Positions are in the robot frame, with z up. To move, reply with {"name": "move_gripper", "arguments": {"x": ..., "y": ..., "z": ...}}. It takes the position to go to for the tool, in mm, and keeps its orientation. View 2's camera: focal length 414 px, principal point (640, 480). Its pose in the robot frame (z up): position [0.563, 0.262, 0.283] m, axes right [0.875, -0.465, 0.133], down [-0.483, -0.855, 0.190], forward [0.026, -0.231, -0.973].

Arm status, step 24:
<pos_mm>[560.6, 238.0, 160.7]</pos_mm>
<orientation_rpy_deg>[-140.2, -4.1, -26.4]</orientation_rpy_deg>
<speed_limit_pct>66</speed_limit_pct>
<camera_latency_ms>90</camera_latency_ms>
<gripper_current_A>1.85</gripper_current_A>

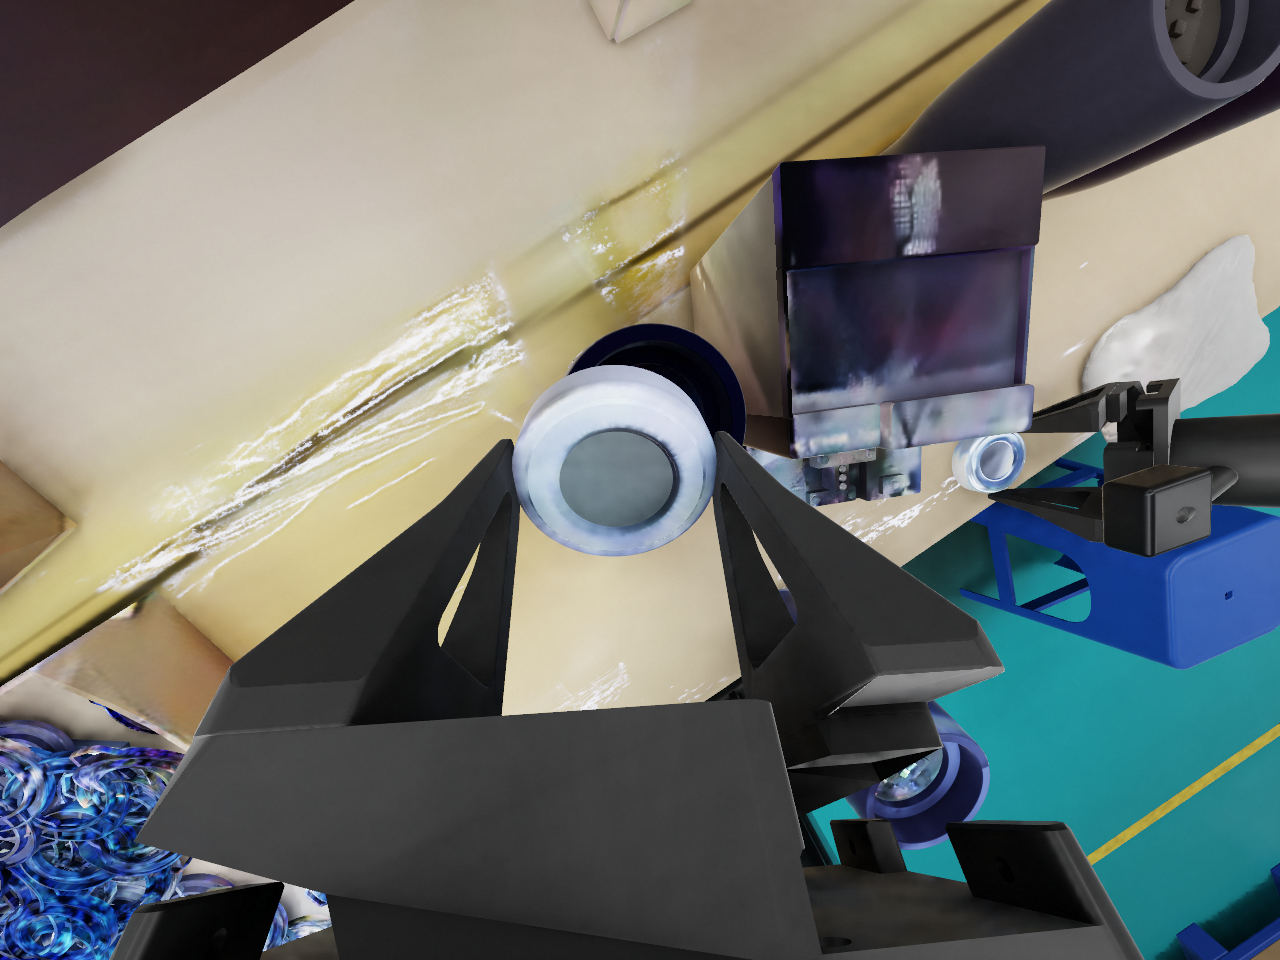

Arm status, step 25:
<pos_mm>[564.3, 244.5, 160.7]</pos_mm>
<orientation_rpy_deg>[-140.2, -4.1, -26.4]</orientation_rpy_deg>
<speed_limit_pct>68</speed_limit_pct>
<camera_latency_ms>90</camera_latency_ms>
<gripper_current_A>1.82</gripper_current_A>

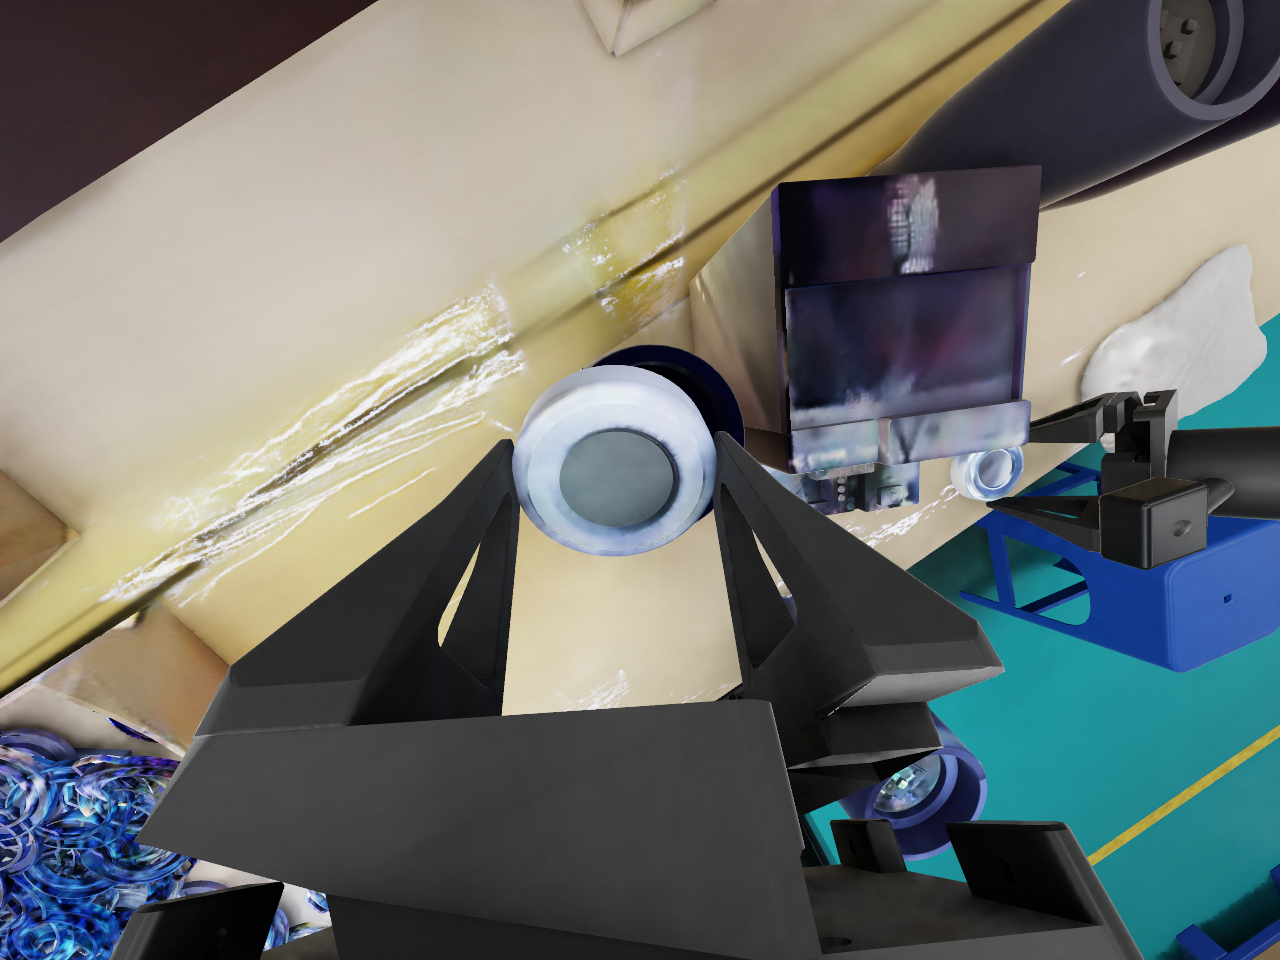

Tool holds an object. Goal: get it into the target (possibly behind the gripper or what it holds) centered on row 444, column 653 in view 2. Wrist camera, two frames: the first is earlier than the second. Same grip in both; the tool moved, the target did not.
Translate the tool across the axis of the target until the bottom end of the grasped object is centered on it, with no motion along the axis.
{"name": "move_gripper", "arguments": {"x": 579.7, "y": 237.7, "z": 160.7}}

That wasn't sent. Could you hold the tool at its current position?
{"name": "move_gripper", "arguments": {"x": 564.3, "y": 244.5, "z": 160.7}}
